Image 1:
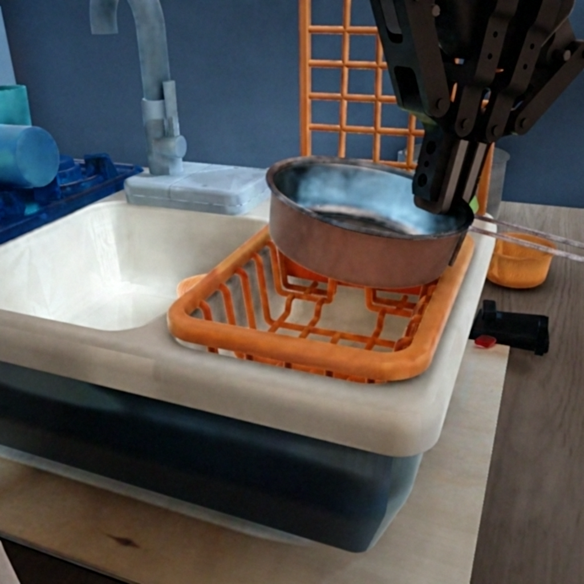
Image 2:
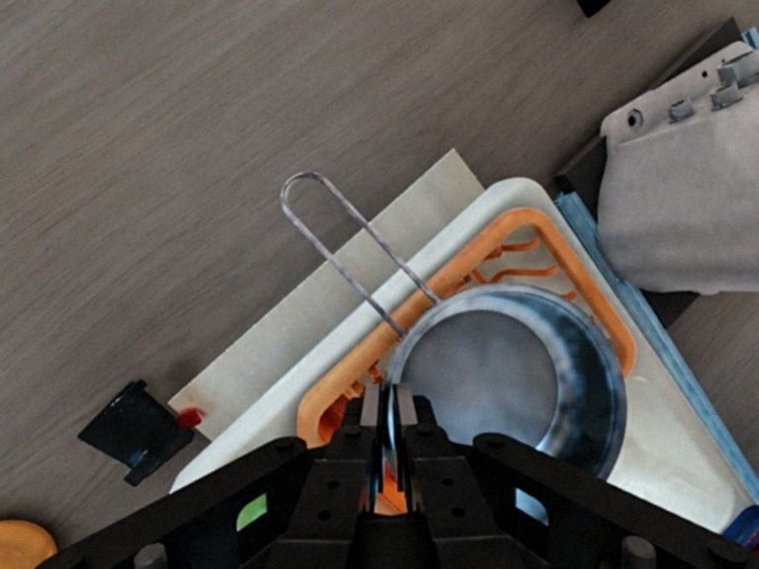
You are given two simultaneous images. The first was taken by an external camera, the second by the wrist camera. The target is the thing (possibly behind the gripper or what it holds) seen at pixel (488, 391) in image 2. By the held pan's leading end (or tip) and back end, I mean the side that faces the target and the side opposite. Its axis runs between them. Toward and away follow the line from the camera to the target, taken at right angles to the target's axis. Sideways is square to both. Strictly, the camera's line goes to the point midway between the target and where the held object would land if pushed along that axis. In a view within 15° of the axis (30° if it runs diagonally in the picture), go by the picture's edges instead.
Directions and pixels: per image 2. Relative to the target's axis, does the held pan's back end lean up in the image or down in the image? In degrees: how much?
up, 1°
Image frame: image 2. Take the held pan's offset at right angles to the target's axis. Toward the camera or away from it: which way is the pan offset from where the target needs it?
Toward
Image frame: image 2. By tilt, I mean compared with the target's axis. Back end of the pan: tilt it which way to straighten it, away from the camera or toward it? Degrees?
Away from the camera, 11°
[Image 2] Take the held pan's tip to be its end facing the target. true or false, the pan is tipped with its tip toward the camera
false
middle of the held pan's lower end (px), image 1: (356, 247)
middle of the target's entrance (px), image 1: (334, 266)
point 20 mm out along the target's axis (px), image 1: (335, 228)
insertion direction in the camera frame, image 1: [0.02, 0.90, 0.44]
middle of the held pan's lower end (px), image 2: (479, 391)
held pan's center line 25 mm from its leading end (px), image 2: (502, 407)
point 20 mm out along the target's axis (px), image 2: (511, 407)
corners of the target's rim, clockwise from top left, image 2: (304, 428), (531, 212), (637, 360), (447, 560)
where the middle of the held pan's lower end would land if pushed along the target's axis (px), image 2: (470, 384)
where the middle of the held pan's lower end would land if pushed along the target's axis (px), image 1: (355, 265)
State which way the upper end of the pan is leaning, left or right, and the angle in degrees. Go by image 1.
Right, 10 degrees
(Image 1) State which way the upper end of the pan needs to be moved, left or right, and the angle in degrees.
Left, 10 degrees
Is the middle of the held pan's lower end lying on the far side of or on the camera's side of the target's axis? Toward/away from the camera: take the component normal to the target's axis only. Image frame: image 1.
far side
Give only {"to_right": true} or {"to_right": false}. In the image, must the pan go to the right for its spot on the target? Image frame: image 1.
{"to_right": false}
